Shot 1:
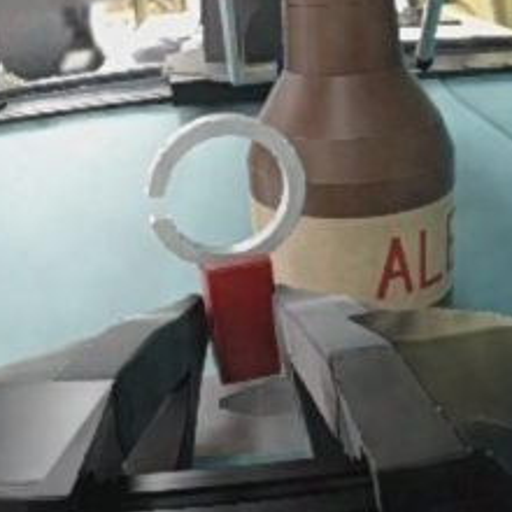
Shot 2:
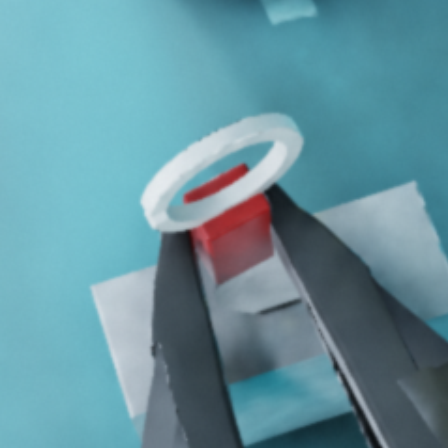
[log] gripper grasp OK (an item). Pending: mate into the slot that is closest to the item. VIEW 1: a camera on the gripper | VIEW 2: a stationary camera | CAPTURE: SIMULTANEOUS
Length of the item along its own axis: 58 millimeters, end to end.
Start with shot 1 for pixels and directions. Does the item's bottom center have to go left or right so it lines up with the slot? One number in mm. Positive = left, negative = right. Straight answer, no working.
-7.8
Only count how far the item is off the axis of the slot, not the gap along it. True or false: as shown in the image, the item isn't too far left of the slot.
False
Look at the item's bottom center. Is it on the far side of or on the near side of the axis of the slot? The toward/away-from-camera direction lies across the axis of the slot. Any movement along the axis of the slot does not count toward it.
Far side
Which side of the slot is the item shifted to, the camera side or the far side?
The far side, 8.2 mm.
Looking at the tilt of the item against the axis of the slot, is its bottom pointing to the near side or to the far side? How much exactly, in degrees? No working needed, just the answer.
Far side, 1 deg
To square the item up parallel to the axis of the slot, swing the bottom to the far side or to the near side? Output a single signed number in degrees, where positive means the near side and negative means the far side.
1
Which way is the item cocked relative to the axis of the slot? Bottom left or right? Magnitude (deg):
0 deg
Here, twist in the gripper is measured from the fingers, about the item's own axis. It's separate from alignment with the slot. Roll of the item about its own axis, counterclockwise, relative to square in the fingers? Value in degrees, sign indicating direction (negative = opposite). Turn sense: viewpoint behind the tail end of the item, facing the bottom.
9
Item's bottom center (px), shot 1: (247, 369)
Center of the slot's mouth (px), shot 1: (285, 397)
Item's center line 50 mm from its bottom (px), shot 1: (221, 155)
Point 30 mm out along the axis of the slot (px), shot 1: (275, 272)
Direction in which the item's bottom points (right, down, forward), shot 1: [0.13, 0.90, 0.42]
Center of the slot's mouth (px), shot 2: (284, 277)
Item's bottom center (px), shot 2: (234, 249)
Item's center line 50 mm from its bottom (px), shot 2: (219, 157)
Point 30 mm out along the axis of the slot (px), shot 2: (280, 224)
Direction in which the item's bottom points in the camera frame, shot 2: [0.07, 0.33, 0.94]
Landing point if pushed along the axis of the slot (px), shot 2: (235, 254)
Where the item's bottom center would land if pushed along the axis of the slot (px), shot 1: (248, 379)
